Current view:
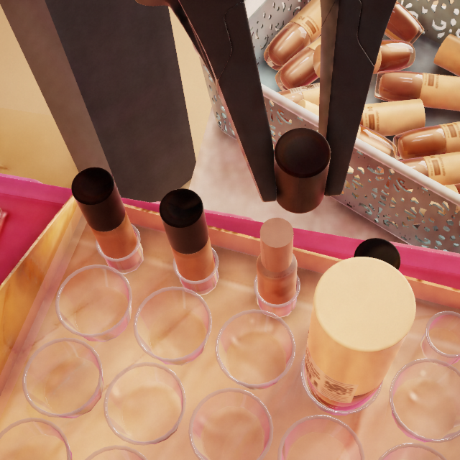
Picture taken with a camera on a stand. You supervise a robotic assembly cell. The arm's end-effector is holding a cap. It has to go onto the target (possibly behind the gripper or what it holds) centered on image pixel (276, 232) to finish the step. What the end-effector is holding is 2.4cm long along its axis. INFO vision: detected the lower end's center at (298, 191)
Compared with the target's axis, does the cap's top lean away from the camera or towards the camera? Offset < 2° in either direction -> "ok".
towards
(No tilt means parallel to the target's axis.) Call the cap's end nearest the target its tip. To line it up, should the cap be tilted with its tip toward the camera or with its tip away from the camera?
Tilt it 5° with its tip toward the camera.
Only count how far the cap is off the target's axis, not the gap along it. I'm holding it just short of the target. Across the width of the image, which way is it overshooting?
To the right.
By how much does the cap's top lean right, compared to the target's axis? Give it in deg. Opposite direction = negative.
1
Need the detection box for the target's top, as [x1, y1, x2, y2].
[259, 217, 293, 247]
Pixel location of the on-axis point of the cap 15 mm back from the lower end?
(301, 167)
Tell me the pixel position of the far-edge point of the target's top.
(277, 217)
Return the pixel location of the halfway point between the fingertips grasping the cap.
(298, 198)
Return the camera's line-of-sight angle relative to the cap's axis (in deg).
25
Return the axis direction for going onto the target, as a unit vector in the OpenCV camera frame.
[0.05, 0.44, 0.90]
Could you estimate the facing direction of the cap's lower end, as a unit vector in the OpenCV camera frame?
[0.04, 0.37, 0.93]
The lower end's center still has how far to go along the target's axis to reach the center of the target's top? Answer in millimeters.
29 mm
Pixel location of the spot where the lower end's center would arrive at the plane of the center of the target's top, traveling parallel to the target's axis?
(296, 234)
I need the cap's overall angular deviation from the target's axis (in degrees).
5
